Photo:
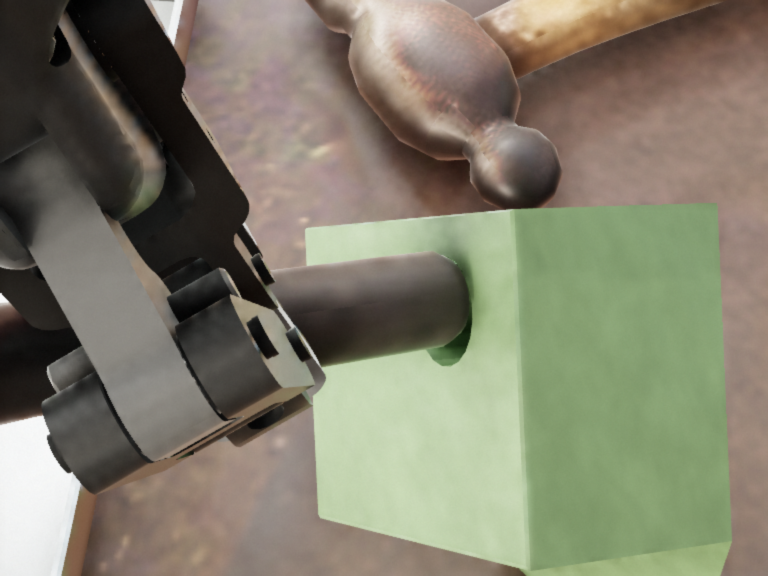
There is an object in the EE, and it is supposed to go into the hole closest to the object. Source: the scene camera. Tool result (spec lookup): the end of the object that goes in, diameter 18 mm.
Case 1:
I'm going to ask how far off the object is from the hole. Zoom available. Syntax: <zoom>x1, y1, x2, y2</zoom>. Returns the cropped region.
<zoom>210, 130, 530, 450</zoom>
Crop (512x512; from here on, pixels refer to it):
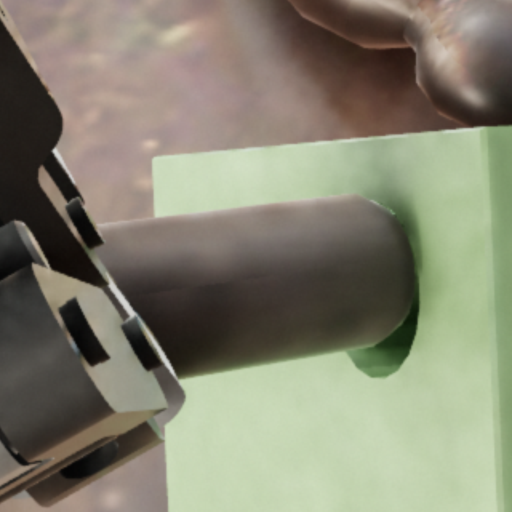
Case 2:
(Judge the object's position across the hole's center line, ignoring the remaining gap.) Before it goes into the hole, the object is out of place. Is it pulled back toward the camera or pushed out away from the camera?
Pulled back
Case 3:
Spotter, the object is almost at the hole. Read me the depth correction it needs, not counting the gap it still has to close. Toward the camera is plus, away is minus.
-3 mm
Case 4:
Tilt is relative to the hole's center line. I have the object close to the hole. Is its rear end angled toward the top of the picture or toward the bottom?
Bottom
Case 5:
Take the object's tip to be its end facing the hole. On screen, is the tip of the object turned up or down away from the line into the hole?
up
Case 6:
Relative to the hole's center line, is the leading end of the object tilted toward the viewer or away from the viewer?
away
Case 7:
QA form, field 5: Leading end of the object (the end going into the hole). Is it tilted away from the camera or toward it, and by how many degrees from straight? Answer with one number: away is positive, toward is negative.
2°
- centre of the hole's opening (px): [373, 289]
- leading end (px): [379, 267]
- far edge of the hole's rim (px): [330, 291]
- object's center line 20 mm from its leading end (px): [230, 289]
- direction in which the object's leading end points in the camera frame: [0.86, -0.12, 0.50]
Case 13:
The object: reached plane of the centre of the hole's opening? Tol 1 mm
yes
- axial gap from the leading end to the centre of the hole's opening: 1 mm
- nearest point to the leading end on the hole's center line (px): [367, 290]
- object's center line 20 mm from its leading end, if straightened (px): [226, 275]
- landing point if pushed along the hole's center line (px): [386, 266]
